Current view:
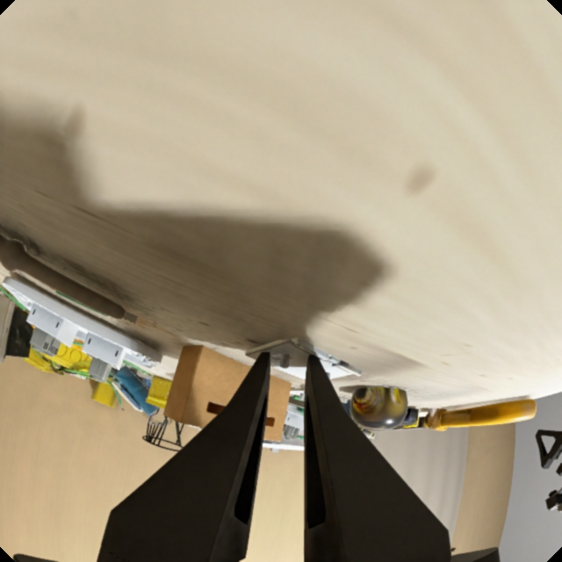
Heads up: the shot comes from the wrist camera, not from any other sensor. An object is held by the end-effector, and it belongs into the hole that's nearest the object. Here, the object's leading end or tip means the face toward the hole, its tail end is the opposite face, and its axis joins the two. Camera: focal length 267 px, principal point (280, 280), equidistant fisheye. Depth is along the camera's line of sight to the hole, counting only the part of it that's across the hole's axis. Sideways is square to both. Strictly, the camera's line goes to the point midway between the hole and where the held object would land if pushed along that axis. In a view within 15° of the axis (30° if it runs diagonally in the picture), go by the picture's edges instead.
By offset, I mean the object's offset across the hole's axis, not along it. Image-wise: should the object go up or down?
Down

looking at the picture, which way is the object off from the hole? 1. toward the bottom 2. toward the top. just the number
2

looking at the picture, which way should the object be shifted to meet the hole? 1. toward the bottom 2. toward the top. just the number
1

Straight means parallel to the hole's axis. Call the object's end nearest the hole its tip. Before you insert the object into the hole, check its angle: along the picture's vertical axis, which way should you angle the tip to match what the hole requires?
Up

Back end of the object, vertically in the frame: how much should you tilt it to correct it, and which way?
9°, down

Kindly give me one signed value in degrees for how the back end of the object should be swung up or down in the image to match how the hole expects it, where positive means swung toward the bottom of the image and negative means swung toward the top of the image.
+9°
